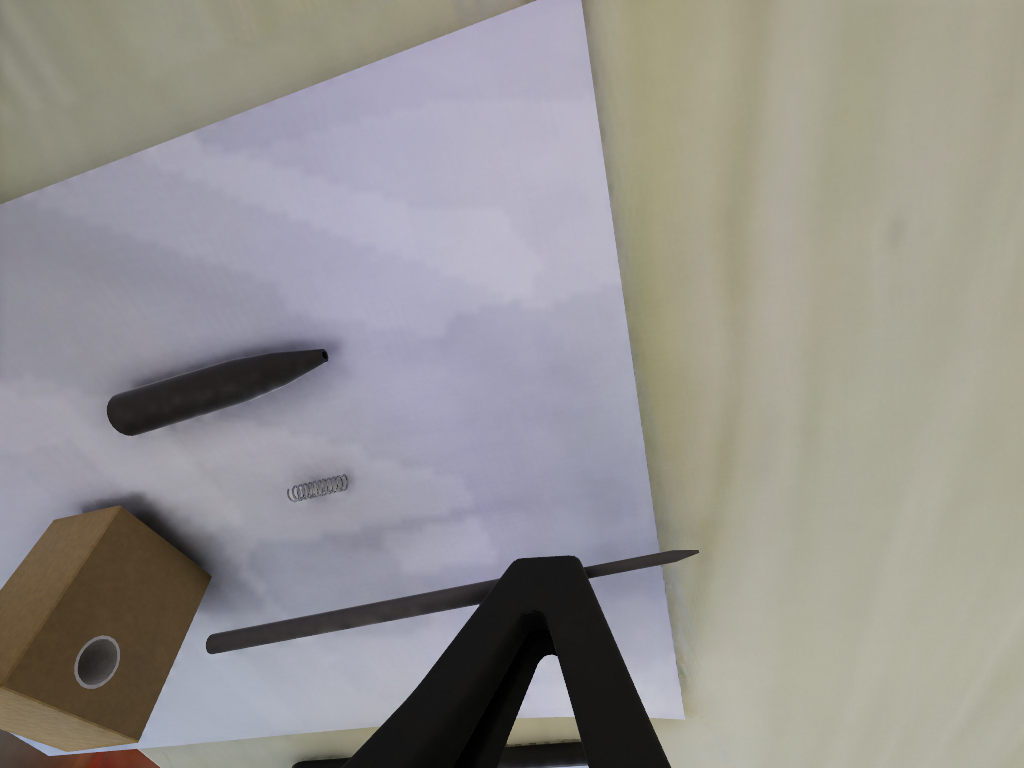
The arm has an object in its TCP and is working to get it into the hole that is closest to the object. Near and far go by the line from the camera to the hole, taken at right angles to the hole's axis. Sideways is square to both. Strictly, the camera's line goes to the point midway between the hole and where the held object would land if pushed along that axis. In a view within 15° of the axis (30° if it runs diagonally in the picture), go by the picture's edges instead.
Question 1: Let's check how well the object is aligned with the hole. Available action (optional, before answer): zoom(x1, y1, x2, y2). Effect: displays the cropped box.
zoom(0, 418, 350, 768)
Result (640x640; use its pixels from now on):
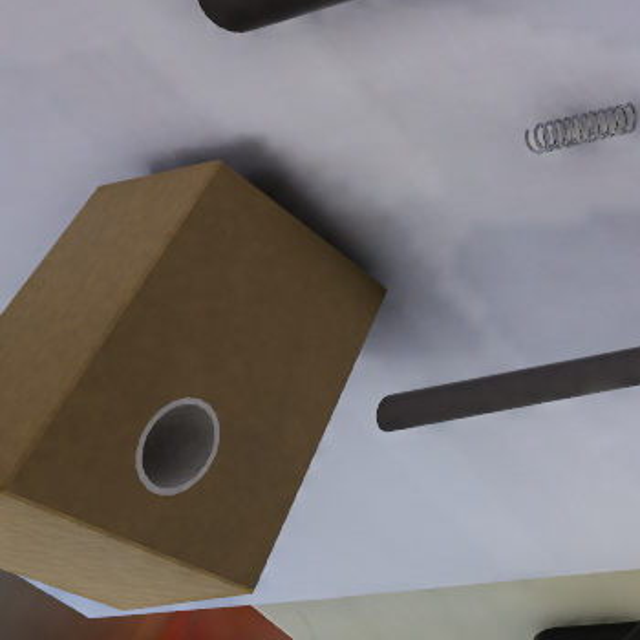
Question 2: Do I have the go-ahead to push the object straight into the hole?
Yes. It's lined up and straight, so slide it straight in.
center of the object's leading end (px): (389, 413)
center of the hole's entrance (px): (179, 445)
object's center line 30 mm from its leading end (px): (602, 372)
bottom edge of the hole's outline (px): (174, 488)
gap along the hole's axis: 30 mm
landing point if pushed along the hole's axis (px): (191, 445)
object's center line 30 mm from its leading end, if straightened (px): (602, 378)
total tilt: 1°
